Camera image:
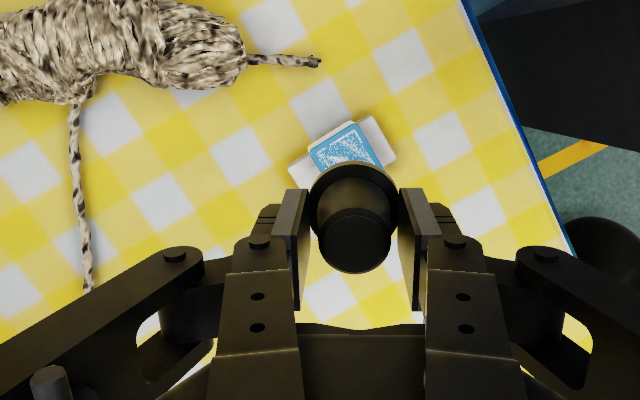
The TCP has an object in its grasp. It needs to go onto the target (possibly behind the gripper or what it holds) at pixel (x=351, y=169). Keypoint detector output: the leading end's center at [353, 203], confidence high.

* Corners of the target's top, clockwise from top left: [307, 151], [356, 121], [394, 186], [347, 215]
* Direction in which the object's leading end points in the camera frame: [0.05, -0.33, 0.94]
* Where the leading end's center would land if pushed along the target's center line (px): [320, 152]

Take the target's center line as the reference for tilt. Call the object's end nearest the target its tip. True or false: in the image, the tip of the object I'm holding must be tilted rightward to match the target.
False

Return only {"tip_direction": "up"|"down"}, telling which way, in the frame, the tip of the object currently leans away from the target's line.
{"tip_direction": "up"}

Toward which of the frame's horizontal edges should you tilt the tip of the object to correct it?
Toward the bottom edge

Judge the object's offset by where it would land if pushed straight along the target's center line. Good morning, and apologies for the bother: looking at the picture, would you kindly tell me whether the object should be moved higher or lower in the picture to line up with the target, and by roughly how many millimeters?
Lower, by 9.8 mm
